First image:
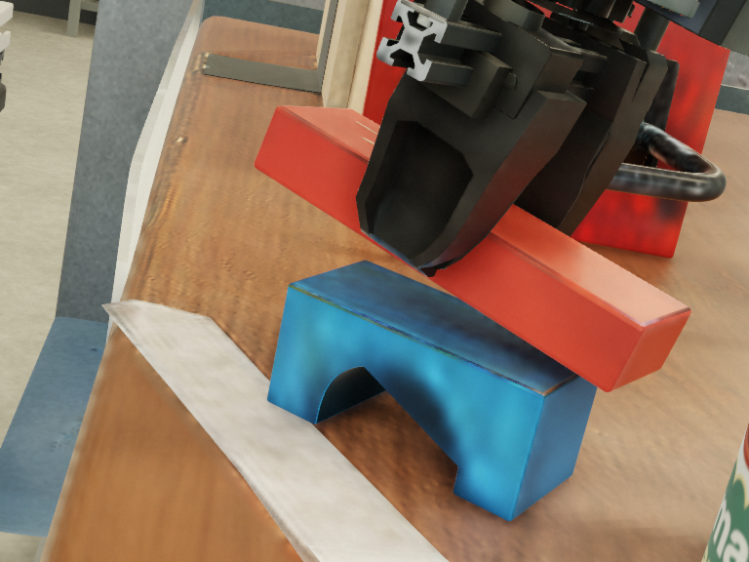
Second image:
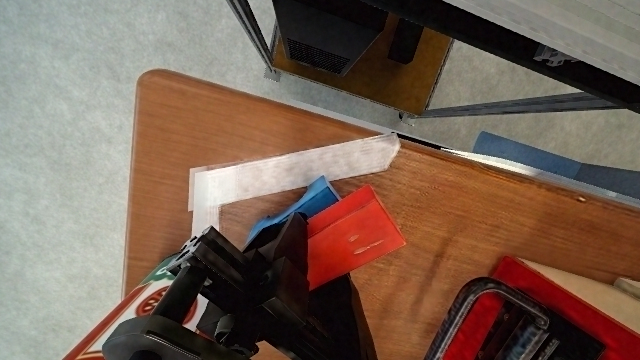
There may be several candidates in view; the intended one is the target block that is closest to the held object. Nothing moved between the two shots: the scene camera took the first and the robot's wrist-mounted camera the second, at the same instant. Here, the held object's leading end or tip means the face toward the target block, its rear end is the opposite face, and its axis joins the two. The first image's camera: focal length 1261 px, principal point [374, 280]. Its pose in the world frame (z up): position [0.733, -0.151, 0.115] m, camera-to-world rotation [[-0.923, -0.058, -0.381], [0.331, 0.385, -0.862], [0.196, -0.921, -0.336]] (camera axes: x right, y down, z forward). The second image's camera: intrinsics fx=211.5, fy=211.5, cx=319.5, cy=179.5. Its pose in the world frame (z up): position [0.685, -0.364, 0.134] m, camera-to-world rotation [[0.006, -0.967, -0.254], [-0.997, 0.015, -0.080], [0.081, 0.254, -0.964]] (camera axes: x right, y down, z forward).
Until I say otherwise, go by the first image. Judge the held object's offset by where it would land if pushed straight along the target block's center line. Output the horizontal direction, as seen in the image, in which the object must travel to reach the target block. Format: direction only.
right

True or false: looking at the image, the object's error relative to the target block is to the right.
False

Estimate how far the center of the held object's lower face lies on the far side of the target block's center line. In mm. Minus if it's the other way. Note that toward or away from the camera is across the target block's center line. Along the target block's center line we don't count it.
4.3

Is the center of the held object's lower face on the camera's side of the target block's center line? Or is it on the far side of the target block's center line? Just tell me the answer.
Far side

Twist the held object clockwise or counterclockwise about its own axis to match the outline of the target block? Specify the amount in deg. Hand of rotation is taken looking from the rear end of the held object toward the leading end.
1° counterclockwise

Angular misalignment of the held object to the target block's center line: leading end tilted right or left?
Left
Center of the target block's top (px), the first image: [445, 319]
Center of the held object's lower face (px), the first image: [450, 266]
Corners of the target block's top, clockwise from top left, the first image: [285, 282], [364, 257], [609, 358], [545, 396]
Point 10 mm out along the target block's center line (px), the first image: [456, 274]
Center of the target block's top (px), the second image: [300, 235]
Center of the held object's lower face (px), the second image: [309, 245]
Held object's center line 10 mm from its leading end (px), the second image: [308, 260]
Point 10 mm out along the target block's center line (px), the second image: [300, 245]
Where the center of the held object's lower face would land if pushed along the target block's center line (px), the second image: [308, 236]
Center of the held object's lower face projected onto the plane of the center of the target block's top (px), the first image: [440, 311]
